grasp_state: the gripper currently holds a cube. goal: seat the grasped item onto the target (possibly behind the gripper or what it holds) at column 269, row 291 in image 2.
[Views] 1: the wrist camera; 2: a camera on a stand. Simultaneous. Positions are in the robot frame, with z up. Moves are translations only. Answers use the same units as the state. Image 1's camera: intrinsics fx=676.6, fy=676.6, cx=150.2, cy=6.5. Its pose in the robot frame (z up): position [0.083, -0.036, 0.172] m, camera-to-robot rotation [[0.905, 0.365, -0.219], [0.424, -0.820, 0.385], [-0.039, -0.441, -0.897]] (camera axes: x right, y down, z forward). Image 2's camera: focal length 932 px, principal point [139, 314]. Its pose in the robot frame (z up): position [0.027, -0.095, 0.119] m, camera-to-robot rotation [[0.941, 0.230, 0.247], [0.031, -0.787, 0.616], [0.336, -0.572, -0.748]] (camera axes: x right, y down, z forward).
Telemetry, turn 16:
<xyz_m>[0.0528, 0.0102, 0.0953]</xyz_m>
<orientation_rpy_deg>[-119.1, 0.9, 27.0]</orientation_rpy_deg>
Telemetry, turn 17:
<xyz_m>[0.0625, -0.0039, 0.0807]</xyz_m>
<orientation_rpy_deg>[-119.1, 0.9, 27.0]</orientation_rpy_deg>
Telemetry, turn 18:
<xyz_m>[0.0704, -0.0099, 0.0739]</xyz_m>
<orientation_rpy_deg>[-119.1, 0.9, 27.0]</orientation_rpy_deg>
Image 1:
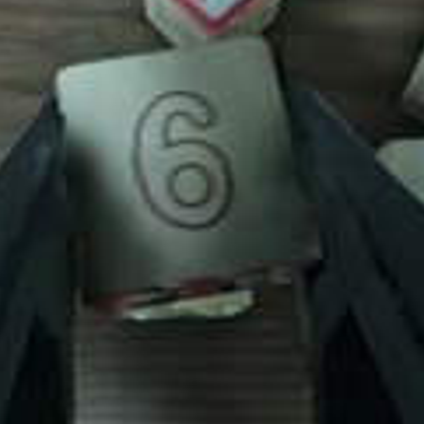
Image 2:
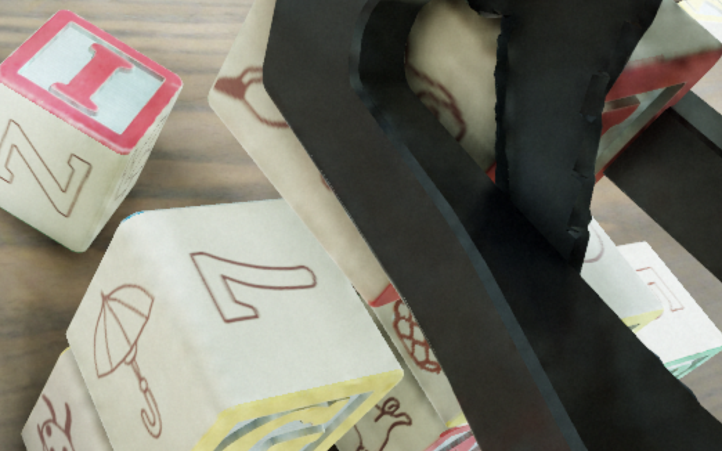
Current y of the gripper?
-0.0099
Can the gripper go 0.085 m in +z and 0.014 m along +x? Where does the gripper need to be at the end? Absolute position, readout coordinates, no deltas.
[0.0844, -0.0099, 0.1589]
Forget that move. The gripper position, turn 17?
[0.0625, -0.0039, 0.0807]
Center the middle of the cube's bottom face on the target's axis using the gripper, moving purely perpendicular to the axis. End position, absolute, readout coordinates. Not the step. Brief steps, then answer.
Now at [0.0704, -0.0099, 0.0739]
Move by [-0.0022, -0.0007, 0.0000]
x: 0.0704 - 0.0022 = 0.0682
y: -0.0099 - 0.0007 = -0.0106
z: 0.0739 + 0.0000 = 0.0739
Final answer: [0.0682, -0.0106, 0.0739]
